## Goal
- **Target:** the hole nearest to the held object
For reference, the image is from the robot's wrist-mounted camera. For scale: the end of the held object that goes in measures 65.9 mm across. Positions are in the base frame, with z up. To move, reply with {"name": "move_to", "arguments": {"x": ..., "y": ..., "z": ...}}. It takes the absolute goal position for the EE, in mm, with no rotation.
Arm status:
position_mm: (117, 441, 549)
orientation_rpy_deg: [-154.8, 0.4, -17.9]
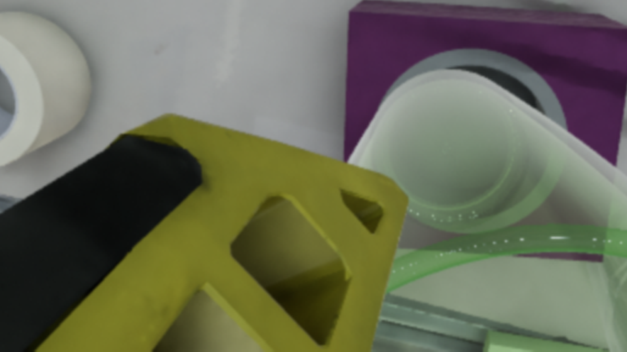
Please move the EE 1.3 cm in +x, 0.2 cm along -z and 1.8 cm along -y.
{"name": "move_to", "arguments": {"x": 130, "y": 423, "z": 547}}
